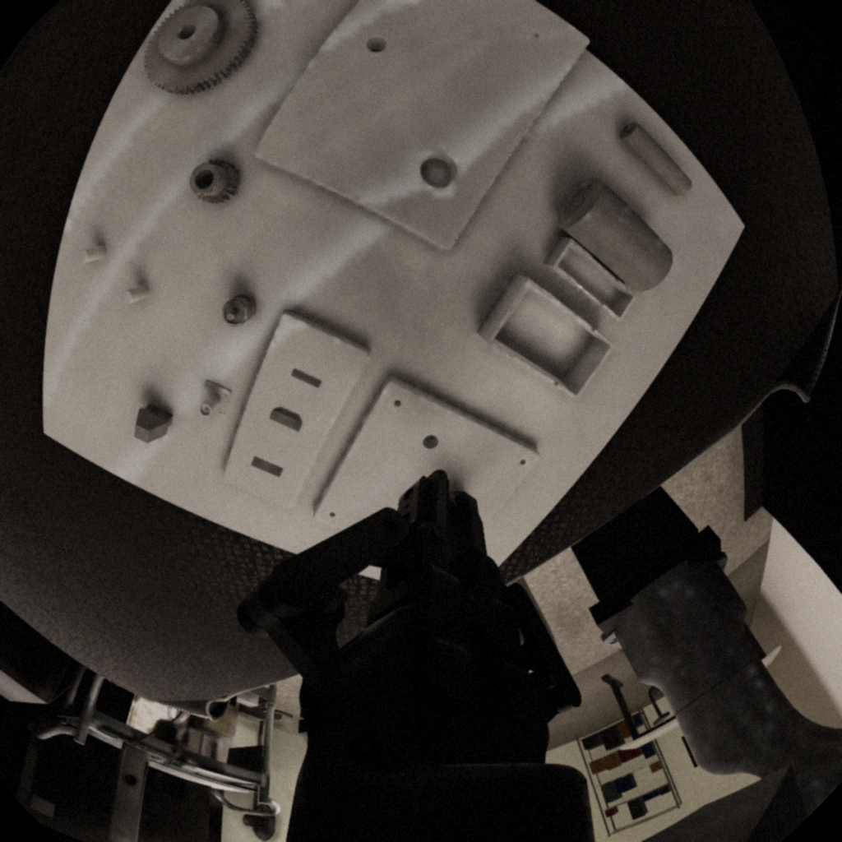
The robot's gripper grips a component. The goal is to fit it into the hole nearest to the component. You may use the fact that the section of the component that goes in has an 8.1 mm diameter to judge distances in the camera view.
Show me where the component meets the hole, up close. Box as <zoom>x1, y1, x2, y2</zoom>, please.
<zoom>380, 430, 480, 530</zoom>
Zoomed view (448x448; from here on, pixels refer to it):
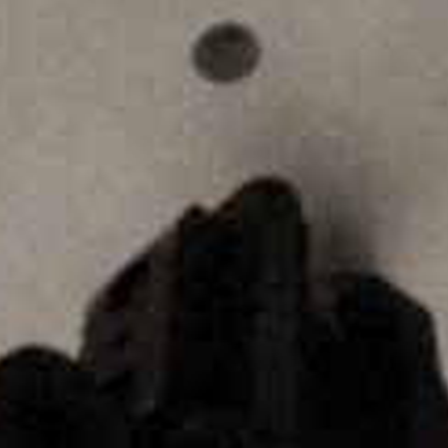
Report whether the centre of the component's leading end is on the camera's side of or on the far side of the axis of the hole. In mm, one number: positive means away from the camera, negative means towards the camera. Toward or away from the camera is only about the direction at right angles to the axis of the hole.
2
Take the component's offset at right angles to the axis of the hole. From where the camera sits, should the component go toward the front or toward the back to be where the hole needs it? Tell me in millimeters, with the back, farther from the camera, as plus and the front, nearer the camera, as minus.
-2 mm
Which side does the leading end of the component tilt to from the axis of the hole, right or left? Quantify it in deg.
right, 5 deg
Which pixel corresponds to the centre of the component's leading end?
(264, 204)
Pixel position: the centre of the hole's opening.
(226, 54)
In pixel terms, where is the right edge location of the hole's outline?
(260, 45)
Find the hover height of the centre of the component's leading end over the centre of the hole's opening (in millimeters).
30 mm
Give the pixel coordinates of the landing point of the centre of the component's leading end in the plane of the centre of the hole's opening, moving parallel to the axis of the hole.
(230, 69)
